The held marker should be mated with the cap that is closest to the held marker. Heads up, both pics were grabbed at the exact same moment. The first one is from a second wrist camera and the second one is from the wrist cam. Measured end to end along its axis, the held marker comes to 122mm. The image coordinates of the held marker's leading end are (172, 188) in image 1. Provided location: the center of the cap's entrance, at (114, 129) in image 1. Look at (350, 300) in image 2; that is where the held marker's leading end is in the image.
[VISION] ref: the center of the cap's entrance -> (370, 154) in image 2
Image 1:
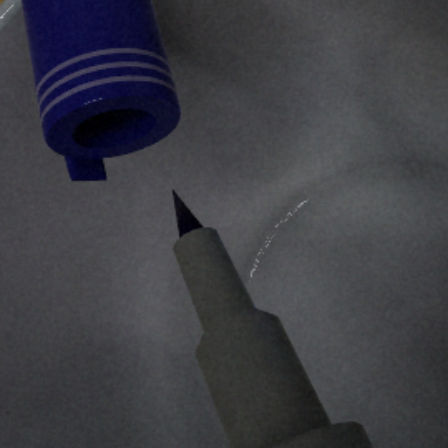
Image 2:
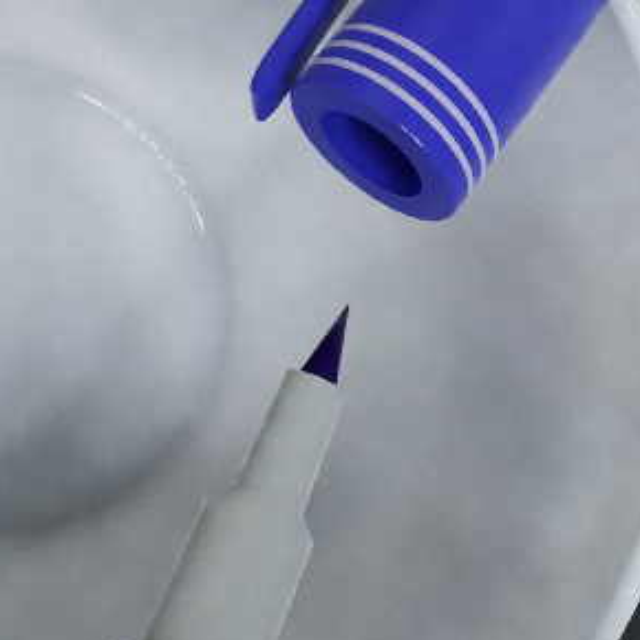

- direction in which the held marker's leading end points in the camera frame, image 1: [-0.36, -0.76, 0.53]
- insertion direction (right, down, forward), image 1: [-0.23, -0.90, 0.37]
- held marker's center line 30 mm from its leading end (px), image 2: (217, 622)
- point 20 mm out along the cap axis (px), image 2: (233, 329)
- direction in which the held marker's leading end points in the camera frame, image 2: [0.37, -0.91, 0.20]
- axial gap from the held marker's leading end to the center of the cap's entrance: 11.3 mm
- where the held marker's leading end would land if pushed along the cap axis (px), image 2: (423, 204)
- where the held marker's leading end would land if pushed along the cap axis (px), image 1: (152, 107)

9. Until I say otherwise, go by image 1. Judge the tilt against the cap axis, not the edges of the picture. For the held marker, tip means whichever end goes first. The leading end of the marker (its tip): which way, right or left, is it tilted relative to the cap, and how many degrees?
Left, 8°

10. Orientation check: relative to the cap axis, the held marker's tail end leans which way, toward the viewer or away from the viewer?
toward

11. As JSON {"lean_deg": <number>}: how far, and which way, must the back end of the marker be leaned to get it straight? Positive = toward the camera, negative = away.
{"lean_deg": -12}

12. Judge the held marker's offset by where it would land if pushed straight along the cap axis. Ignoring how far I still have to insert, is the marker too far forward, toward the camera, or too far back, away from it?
It's too far forward.

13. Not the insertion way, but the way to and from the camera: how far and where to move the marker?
3.8 mm farther from the camera
